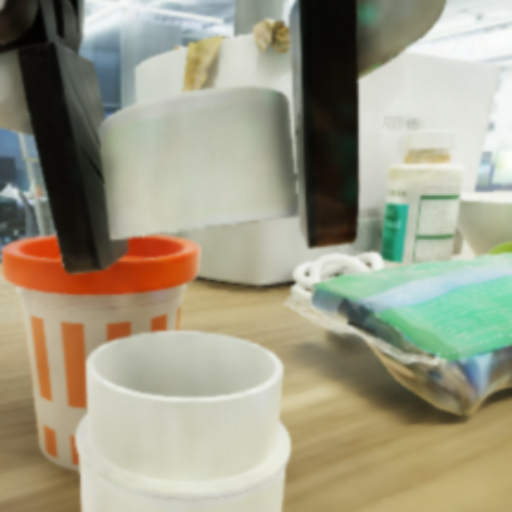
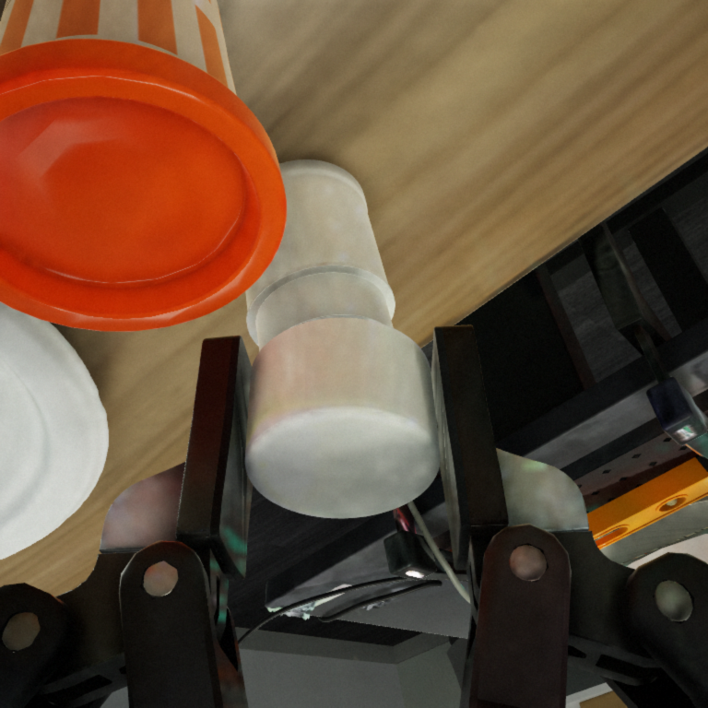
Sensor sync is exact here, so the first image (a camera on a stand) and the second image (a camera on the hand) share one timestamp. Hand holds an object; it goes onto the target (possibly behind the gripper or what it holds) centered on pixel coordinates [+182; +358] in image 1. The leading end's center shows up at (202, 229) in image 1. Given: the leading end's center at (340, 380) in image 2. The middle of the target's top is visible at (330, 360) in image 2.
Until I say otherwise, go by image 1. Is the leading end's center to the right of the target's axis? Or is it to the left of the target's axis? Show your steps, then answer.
Leading end at (202, 229), target at (182, 358)
Gap along the axis ≈ 17.8 mm
Pushed straight on, it lands at (200, 326)
Its miss has a component of 17.3 px right
Scale that way ≈ 5.98 px/mm
Offset = 17.3 / 5.98 = 2.9 mm
So: Right
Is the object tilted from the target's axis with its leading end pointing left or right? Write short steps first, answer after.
Leading end at (202, 229)
20 mm back along its center line: (190, 112)
If it were straight, that would be at (204, 108)
The difference has a component of 14.3 px left
At about 5.98 px/mm, that's 14.3 / 5.98 = 2.4 mm
Its rear end leans asin(2.4 / 20) = 7° that way, so its leading end points right
So: Right
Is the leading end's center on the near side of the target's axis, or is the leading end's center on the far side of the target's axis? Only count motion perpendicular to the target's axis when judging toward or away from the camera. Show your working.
Image 1: leading end at (202, 229), target at (182, 358)
Image 2: leading end at (340, 380), target at (330, 360)
Let g be the gap along the axis, d the offset away from image 1's camera, and s the offset to the right in image 1
s ≈ 2.9 mm
In image 1 it looks 22.7 mm out along the axis: 0.94 g + 0.34 d - 0.01 s = 22.7
In image 2 it looks 3.9 mm out along the axis: 0.81 g - 0.58 d - 0.05 s = 3.9
Solving: g = 17.7 mm, d = 17.8 mm
So: Far side
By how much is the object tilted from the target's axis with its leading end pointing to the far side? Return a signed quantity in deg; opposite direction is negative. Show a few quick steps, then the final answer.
If it were straight, the object would be seen about 84° from end-on
It's seen about 91° from end-on
Its rear end leans 91 - 84 = 7° to the far side, so its leading end points to the near side
So: -7
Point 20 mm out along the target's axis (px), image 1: (183, 226)
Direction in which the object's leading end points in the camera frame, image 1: [0.12, 0.99, 0.12]
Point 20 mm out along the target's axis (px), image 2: (344, 440)
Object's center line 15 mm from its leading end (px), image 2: (342, 448)
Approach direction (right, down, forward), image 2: [-0.17, -0.79, 0.59]
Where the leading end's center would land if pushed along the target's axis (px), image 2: (326, 306)
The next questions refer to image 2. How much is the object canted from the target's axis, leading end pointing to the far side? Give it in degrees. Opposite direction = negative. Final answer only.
6
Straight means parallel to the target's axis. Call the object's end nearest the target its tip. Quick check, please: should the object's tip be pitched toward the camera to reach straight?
Yes
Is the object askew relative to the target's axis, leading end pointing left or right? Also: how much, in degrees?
7 degrees right
